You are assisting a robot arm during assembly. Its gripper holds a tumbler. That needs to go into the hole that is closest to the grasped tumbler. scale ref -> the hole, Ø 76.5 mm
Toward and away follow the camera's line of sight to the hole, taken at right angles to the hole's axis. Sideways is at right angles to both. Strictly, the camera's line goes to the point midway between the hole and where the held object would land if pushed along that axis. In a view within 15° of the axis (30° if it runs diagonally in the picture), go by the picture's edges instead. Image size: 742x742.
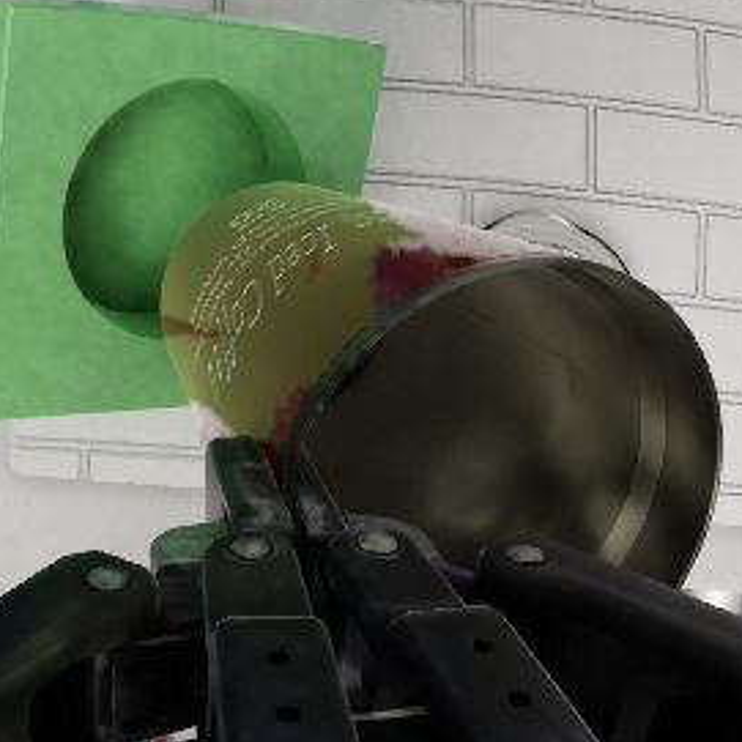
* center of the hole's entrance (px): (190, 213)
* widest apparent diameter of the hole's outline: 270 px
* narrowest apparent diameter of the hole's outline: 232 px
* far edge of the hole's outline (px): (281, 272)
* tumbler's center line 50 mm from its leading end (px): (337, 353)
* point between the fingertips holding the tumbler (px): (250, 487)
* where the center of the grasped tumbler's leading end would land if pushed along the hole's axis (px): (250, 283)
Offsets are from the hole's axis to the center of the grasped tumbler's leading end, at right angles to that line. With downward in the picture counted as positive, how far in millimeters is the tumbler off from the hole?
+7.6 mm
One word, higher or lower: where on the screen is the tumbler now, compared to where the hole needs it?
lower
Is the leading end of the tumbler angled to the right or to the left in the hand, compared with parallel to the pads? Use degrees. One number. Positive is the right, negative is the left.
-5
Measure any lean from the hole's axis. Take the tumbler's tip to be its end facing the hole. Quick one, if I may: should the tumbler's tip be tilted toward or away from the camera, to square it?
Toward
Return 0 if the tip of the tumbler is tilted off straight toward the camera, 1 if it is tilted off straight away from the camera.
1
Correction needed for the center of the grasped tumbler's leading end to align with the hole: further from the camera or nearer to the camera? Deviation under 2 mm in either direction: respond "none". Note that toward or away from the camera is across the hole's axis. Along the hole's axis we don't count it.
nearer
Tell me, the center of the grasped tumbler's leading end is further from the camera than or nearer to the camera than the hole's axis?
further
